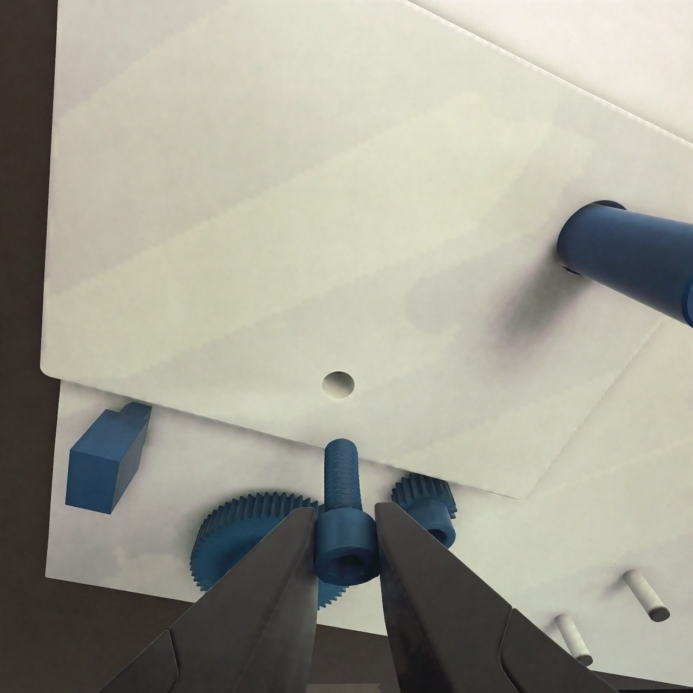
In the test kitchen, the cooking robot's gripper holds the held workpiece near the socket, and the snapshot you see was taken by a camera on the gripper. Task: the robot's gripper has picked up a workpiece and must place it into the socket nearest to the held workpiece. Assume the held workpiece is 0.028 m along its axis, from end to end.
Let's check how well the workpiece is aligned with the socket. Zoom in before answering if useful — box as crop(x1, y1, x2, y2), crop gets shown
crop(180, 340, 450, 610)
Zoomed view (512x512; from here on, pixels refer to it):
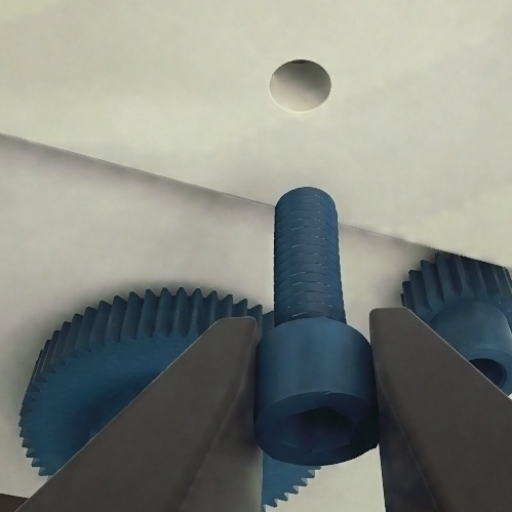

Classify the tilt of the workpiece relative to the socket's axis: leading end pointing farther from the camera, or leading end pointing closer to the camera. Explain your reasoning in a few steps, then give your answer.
If it were straight, the workpiece would be seen about 42° from end-on
It's seen about 46° from end-on
Its rear end leans 46 - 42 = 4° farther from the camera, so its leading end points closer to the camera
Final answer: Closer

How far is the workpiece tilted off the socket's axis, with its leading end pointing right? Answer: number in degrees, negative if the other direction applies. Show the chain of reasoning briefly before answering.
Leading end at (305, 209)
20 mm back along its center line: (313, 354)
If it were straight, that would be at (311, 345)
The difference has a component of 1.5 px right
At about 9.81 px/mm, that's 1.5 / 9.81 = 0.2 mm
Its rear end leans asin(0.2 / 20) = 1° that way, so its leading end points left
Final answer: -1

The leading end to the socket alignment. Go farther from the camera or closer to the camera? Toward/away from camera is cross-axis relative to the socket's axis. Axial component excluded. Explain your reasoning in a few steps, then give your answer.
Leading end at (305, 209), socket at (300, 86)
Gap along the axis ≈ 20.1 mm
Pushed straight in, it lands at (301, 118)
Its miss has a component of 31.4 px farther from the camera
Scale that way ≈ 5.67 px/mm
Offset = 31.4 / 5.67 = 5.5 mm
Final answer: Closer
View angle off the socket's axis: 32°
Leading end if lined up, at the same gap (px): (303, 174)
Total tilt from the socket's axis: 4°
